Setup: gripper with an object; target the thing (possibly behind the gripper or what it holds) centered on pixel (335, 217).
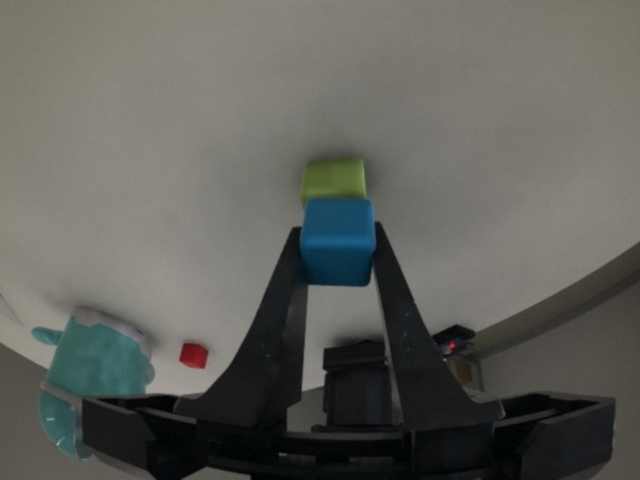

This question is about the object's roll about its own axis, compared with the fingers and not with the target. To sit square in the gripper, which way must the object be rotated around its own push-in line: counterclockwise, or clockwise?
It must be rotated counterclockwise, by 7 degrees.
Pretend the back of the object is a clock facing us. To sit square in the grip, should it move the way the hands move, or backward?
It should move backward, 7°.
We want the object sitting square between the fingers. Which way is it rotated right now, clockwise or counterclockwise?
Right now it's rotated clockwise, by 7°.
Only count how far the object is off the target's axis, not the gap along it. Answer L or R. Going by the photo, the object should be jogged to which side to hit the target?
L
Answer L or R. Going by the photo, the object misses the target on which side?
R
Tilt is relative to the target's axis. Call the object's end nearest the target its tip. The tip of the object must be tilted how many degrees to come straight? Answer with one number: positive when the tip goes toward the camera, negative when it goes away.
+5°
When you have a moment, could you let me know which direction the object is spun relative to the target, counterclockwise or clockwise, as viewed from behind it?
Clockwise
